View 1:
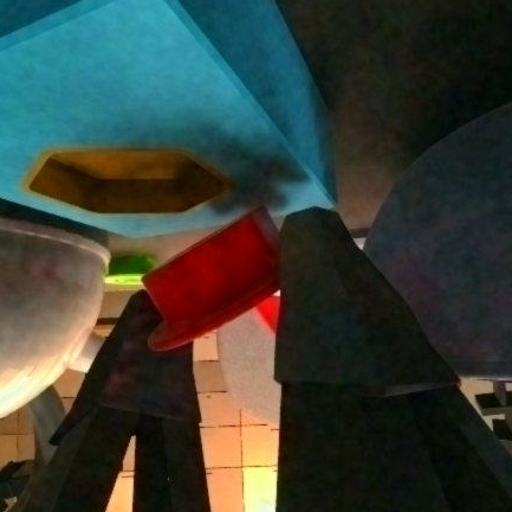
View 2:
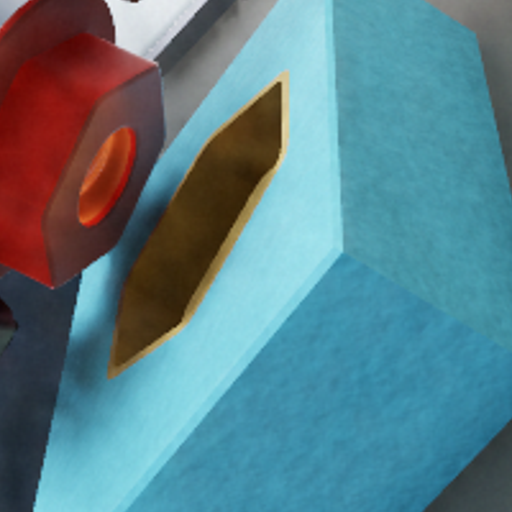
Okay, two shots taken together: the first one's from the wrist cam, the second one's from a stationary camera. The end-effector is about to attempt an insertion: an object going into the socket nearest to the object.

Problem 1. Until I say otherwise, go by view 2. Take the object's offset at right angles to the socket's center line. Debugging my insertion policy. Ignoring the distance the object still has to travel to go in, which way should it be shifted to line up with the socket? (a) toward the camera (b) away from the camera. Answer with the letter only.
a
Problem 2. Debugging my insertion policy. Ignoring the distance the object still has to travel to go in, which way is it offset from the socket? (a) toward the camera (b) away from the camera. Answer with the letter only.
b
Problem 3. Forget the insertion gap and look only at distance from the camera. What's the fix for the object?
Move it toward the camera.
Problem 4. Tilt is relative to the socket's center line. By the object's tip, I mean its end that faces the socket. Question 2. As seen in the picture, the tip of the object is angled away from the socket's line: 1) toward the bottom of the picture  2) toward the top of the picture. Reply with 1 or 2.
2
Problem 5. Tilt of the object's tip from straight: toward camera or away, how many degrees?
Toward, 32°
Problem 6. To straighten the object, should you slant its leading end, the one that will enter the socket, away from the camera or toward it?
away
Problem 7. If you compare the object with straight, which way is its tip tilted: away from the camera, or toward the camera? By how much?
Toward the camera, 32 degrees
